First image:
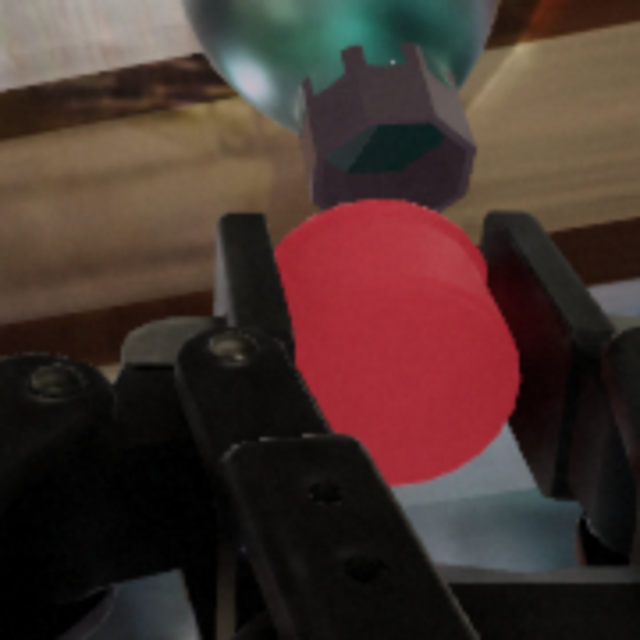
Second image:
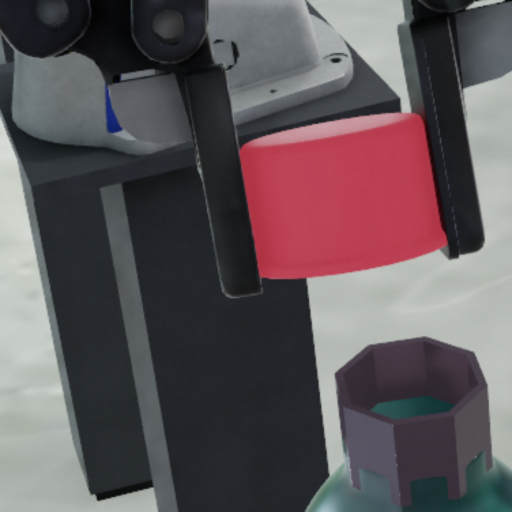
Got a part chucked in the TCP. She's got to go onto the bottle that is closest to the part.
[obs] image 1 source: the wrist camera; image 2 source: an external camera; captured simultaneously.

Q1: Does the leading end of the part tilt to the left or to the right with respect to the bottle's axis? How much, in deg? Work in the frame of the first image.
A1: left, 4°
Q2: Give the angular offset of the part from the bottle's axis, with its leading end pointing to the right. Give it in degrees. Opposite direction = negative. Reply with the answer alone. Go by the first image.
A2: -4
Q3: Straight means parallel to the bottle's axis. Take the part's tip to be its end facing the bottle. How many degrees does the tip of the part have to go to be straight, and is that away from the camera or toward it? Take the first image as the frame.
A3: 21°, toward the camera
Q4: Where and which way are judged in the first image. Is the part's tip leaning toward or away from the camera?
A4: It's leaning away from the camera.
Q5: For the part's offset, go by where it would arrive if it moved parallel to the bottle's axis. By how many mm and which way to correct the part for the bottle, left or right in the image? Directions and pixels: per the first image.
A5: 7 mm right
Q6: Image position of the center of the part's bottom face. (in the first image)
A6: (371, 307)
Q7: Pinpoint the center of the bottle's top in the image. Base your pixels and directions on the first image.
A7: (391, 176)
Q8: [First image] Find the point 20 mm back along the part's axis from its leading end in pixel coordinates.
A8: (398, 386)
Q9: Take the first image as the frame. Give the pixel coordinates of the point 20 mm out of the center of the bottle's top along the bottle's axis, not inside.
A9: (418, 274)
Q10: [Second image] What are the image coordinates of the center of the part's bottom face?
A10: (350, 255)
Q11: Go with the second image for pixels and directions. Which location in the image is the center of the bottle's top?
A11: (408, 378)
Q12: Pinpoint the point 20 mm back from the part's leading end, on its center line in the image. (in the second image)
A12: (329, 134)
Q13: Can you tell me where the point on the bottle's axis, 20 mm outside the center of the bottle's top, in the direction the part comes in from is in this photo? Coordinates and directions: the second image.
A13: (400, 278)
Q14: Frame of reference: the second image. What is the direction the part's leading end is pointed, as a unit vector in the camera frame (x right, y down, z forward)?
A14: [0.19, 0.97, 0.13]
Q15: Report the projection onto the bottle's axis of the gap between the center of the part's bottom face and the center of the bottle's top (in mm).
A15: 26 mm
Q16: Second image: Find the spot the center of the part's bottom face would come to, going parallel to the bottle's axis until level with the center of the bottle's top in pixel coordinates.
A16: (363, 384)
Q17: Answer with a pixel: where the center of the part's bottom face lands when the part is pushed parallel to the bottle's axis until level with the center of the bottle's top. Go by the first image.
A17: (341, 178)
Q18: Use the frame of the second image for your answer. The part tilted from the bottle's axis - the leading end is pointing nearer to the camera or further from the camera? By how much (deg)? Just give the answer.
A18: nearer, 21°
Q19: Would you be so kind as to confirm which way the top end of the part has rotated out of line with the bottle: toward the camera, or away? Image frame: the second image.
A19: Away
